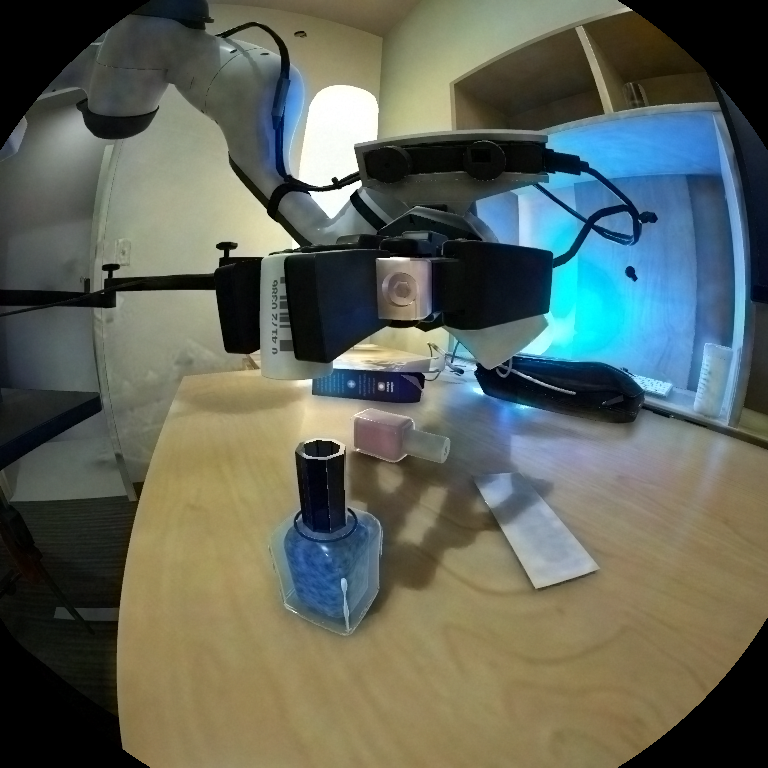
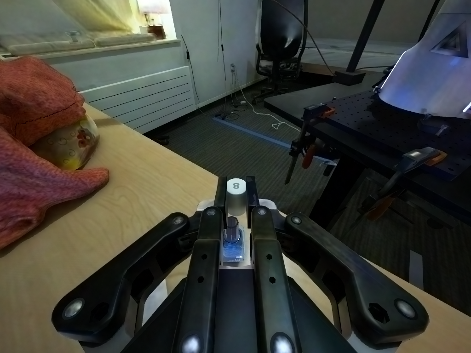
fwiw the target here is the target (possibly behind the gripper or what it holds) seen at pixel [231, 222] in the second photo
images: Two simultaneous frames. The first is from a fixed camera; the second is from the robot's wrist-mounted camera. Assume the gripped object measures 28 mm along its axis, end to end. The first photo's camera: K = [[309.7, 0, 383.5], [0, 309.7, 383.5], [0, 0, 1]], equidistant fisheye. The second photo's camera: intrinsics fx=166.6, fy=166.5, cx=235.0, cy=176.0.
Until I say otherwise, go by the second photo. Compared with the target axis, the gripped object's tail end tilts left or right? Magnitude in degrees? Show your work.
Lower end at [236, 207]
20 mm back along its center line: [236, 192]
If it were straight, that would be at [236, 192]
The difference has a component of 0.0 px right
At about 1.28 px/mm, that's 0.0 / 1.28 = 0.0 mm
Its tail end leans asin(0.0 / 20) = 0° that way
=> 0 degrees
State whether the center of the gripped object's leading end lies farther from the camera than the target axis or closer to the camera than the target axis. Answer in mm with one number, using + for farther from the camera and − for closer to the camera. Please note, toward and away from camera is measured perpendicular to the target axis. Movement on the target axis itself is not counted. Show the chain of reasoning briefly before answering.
The second photo: lower end at [236, 207], target at [231, 222]
The first photo: lower end at [297, 372], target at [320, 448]
Let g be the gap along the axis, d the offset away from the second photo's camera, and s the offset to the right in the second photo
s ≈ 4.8 mm
In the second photo it looks 11.9 mm out along the axis: 0.51 g + 0.86 d - 0.03 s = 11.9
In the first photo it looks 18.5 mm out along the axis: 0.9 g - 0.36 d + 0.23 s = 18.5
Solving: g = 20.2 mm, d = 2.1 mm
=> +2.1
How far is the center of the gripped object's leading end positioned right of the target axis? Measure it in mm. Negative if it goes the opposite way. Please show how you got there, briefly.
Lower end at [236, 207], target at [231, 222]
Gap along the axis ≈ 20.1 mm
Pushed straight on, it lands at [236, 219]
Its miss has a component of 5.1 px right
Scale that way ≈ 1.06 px/mm
Offset = 5.1 / 1.06 = 4.8 mm
=> +4.8
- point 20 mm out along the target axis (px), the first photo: [318, 373]
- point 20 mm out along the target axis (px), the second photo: [230, 209]
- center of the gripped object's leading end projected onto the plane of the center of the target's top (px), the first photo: [300, 447]
